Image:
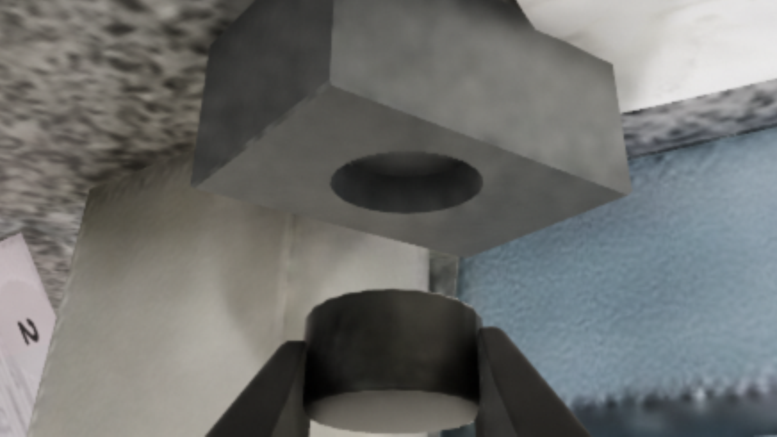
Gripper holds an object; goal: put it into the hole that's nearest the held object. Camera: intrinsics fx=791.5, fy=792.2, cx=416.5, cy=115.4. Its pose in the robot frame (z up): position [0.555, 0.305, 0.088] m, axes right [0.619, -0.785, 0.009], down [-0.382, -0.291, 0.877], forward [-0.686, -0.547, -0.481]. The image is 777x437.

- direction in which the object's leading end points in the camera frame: [0.00, -0.83, 0.56]
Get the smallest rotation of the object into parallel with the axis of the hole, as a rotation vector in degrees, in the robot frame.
[4, -4, 0]
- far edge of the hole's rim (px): (406, 213)
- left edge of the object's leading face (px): (304, 319)
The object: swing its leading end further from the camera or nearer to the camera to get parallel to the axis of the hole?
nearer
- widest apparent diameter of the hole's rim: 153 px
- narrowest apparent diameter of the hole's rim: 62 px
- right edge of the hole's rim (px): (483, 185)
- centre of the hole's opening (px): (406, 185)
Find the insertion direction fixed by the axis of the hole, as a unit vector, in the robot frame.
[0.00, 0.00, -1.00]
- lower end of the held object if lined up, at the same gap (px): (407, 346)
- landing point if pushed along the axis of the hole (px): (394, 143)
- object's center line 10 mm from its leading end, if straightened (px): (393, 392)
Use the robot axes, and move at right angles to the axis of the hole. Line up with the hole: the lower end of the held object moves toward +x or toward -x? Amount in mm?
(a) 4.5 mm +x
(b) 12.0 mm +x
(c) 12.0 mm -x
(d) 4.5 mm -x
c
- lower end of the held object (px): (394, 320)
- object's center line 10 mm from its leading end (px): (393, 391)
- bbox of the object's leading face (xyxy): [304, 286, 482, 348]
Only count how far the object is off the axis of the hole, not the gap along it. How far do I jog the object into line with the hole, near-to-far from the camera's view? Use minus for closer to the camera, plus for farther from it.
+16.6 mm
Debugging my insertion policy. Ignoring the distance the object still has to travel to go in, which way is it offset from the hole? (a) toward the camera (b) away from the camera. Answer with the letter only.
a
